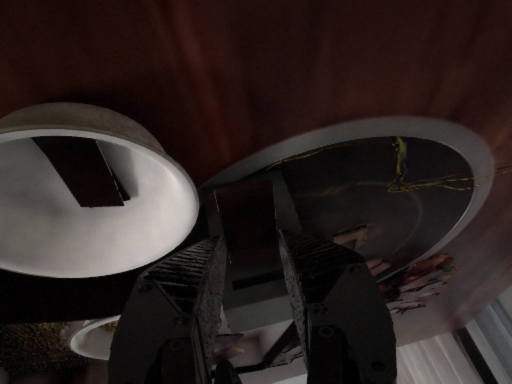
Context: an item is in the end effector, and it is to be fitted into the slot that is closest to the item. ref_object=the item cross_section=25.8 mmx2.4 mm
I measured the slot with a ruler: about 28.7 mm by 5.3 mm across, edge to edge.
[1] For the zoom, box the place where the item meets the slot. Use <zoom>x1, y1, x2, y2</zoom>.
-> <zoom>160, 180, 310, 330</zoom>
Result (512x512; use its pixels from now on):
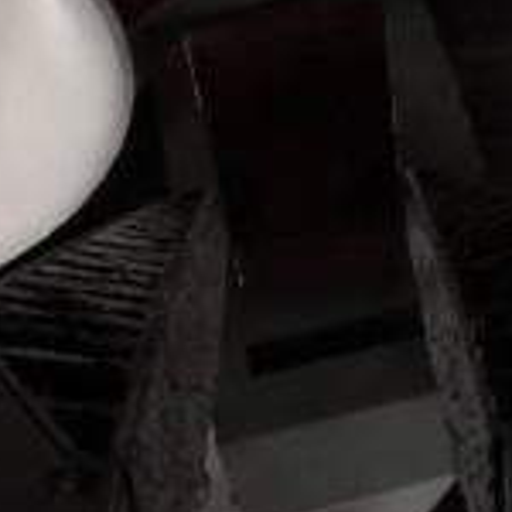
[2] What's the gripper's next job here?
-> Swing the item's rear end 8.2° nearer to the camera, pivoting on its leading end. Twist it 2.6° anticlockwise, as seen from its rear end. Shift the item 9.4 mm nearer to the camera. Then slide it straight in.
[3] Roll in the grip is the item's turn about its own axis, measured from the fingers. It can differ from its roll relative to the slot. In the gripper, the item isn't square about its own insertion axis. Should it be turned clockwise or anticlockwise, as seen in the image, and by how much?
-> clockwise, 6.6°
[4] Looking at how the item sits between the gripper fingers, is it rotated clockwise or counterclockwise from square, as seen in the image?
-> Counterclockwise
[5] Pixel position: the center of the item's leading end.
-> [324, 276]
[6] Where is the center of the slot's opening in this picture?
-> [338, 339]
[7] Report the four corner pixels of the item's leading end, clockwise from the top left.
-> [243, 286], [403, 255], [406, 267], [245, 299]
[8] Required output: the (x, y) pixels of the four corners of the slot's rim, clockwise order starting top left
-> [243, 345], [424, 302], [433, 333], [250, 377]
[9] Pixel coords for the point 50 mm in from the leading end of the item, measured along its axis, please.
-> [291, 52]
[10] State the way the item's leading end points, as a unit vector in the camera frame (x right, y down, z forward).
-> [0.08, 0.71, 0.70]
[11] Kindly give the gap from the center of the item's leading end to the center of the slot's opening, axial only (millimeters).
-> 2.7 mm
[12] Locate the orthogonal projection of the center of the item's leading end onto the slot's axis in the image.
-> [337, 332]
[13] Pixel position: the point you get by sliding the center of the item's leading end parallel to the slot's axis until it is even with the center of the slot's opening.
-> [325, 284]
